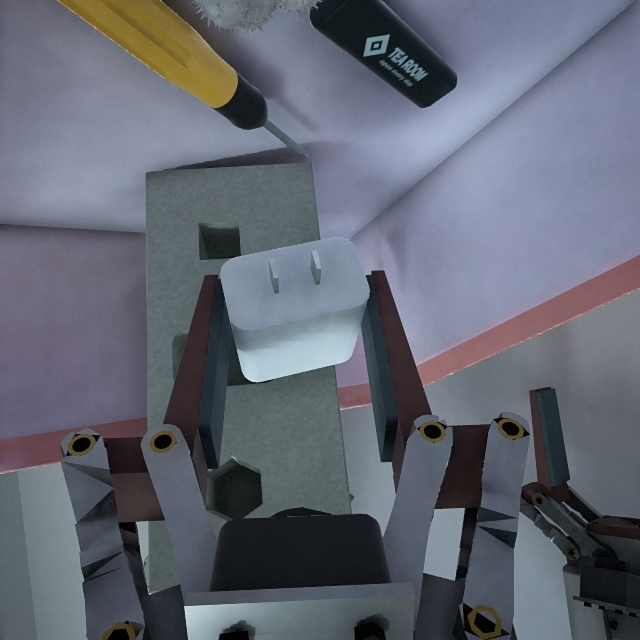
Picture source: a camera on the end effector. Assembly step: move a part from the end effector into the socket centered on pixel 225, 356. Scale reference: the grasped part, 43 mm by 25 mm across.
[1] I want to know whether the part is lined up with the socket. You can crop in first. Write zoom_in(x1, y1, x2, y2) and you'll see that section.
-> zoom_in(130, 120, 490, 480)
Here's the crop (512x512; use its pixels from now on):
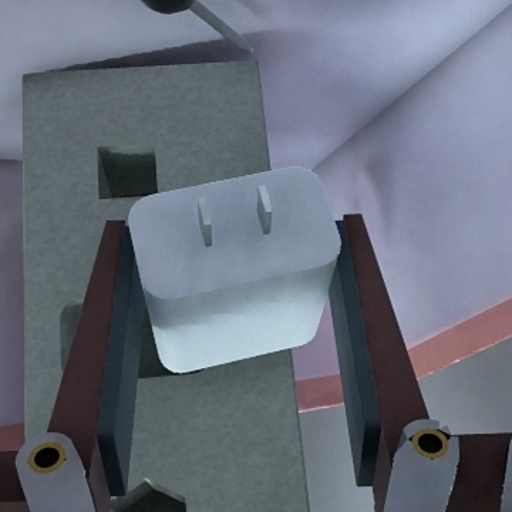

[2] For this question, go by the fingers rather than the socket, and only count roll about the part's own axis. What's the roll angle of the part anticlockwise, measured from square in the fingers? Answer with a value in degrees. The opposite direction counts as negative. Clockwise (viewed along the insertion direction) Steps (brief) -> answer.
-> Across its leading end, its midline runs from [154, 334] to [309, 299]
Square in the fingers, that would run from [152, 318] to [312, 315]
So it's rolled about 12° anticlockwise
Answer: 12

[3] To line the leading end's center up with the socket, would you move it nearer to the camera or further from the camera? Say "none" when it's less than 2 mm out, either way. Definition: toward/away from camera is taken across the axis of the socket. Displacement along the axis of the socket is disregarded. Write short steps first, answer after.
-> Leading end at [233, 317], socket at [135, 335]
Gap along the axis ≈ 22.8 mm
Pushed straight in, it lands at [232, 338]
Its miss has a component of 19.9 px nearer to the camera
Scale that way ≈ 3.28 px/mm
Offset = 19.9 / 3.28 = 6.1 mm
Answer: further

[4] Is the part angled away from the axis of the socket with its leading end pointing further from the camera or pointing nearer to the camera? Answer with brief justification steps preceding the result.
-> If it were straight, the part would be seen about 16° from end-on
It's seen about 22° from end-on
Its back end leans 22 - 16 = 6° further from the camera, so its leading end points nearer to the camera
Answer: nearer

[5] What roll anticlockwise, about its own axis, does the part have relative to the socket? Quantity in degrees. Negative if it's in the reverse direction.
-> 9

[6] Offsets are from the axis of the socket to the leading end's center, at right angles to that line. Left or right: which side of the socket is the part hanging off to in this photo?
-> right

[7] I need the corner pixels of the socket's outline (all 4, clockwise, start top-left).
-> [59, 300], [206, 288], [213, 371], [61, 385]

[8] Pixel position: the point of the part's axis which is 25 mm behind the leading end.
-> [233, 278]

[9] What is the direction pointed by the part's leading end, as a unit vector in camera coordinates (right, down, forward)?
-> [-0.05, 0.41, 0.91]

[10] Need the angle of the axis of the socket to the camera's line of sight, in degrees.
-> 16

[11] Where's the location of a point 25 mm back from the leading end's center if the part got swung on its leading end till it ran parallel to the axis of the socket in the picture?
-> [234, 287]
